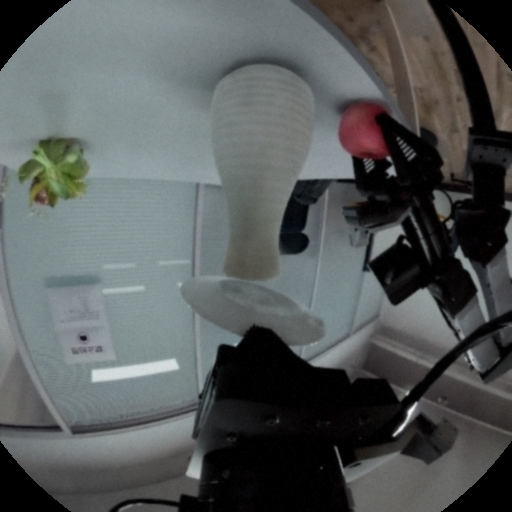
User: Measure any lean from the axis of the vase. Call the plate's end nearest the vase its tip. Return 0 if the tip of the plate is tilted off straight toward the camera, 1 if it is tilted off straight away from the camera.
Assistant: 1
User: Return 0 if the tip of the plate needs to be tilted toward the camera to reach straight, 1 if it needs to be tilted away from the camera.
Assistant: 0
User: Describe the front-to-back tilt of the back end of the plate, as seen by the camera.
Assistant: Leaning toward the camera
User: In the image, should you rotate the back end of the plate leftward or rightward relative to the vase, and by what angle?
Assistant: Rightward, 13°
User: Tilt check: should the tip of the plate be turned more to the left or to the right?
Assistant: left
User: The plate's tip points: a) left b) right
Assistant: b
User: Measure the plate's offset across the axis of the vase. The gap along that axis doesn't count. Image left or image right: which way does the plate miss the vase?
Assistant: Image right
